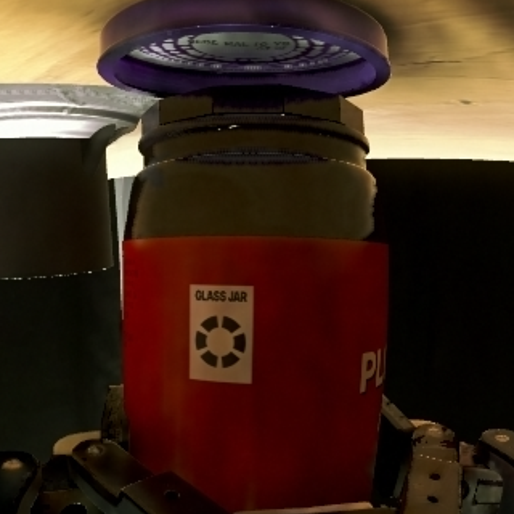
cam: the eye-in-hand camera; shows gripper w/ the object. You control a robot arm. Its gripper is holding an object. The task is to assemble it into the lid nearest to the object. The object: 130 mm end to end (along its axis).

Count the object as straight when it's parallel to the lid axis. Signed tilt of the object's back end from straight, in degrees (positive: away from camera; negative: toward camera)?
-5°

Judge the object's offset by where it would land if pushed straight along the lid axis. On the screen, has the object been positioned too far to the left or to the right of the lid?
It has been positioned too far to the right.

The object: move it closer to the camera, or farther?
Closer

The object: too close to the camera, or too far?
Too far
